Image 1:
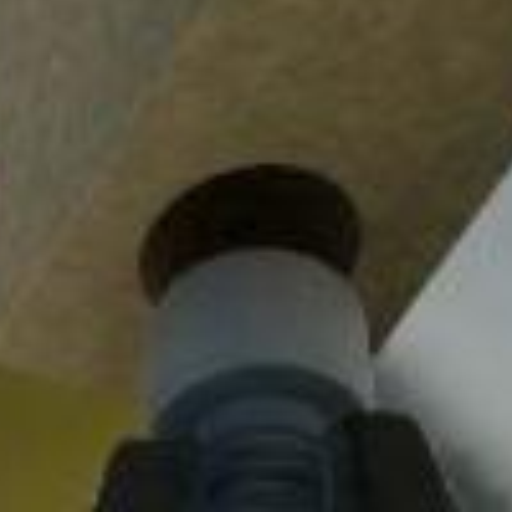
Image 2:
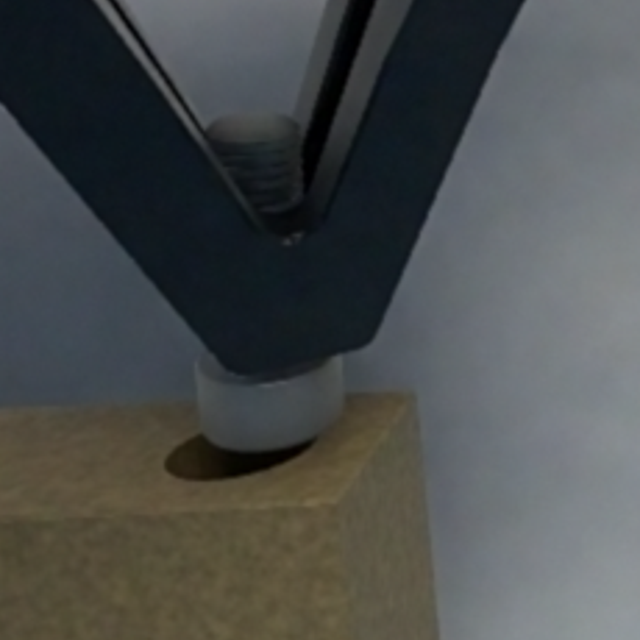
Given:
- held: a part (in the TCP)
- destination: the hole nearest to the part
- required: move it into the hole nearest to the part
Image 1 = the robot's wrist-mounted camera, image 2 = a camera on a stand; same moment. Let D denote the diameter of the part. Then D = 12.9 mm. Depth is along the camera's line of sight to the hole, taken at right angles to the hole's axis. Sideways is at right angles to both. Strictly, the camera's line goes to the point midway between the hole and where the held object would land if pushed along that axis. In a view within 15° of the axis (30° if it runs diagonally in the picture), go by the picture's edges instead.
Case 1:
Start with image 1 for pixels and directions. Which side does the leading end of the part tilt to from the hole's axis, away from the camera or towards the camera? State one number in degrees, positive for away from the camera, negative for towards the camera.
0
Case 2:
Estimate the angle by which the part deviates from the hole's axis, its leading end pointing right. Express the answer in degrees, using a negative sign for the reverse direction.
8
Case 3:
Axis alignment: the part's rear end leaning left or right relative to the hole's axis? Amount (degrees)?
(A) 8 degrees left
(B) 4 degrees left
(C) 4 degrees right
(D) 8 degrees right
A
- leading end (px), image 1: [257, 321]
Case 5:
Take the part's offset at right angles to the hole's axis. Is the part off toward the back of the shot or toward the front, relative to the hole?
Toward the back
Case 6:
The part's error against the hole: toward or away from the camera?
Away
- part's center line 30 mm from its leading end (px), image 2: [254, 151]
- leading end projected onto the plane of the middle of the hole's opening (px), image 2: [277, 439]
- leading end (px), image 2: [274, 418]
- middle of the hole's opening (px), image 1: [251, 253]
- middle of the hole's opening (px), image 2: [243, 447]
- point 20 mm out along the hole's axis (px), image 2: [220, 264]
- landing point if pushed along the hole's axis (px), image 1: [250, 290]
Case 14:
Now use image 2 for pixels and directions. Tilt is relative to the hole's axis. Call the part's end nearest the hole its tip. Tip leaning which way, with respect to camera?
Away from the camera.
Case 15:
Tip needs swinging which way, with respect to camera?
Toward the camera.
